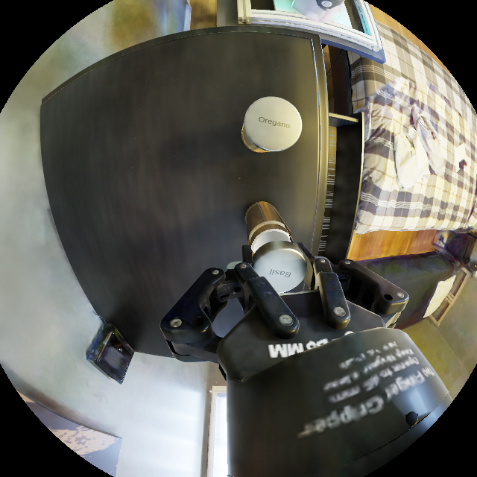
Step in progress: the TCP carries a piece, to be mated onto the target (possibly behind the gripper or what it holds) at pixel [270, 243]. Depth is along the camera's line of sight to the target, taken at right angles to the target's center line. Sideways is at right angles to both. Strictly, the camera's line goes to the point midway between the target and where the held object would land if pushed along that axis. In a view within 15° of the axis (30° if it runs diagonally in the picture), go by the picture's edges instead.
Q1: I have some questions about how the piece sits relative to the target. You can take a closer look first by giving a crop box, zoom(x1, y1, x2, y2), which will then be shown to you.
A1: zoom(210, 200, 310, 300)
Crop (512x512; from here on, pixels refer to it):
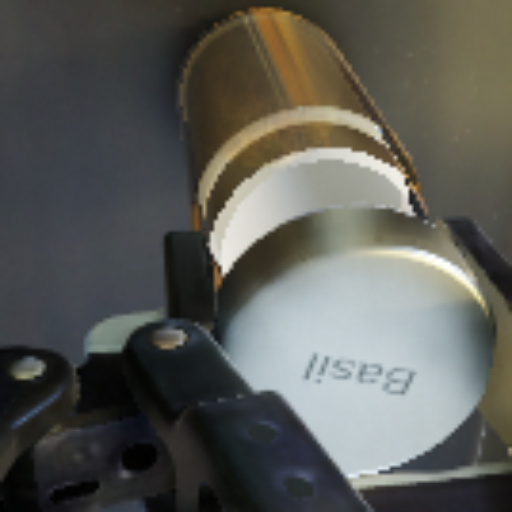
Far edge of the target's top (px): (341, 310)
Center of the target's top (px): (310, 220)
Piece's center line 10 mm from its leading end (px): (355, 360)
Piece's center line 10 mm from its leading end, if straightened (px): (355, 358)
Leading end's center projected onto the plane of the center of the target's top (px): (313, 239)
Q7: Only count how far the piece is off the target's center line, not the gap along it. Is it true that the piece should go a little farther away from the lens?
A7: No
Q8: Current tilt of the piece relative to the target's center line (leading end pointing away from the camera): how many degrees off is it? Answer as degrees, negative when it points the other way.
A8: -1
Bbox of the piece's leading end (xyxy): [207, 202, 473, 426]
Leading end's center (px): (342, 323)
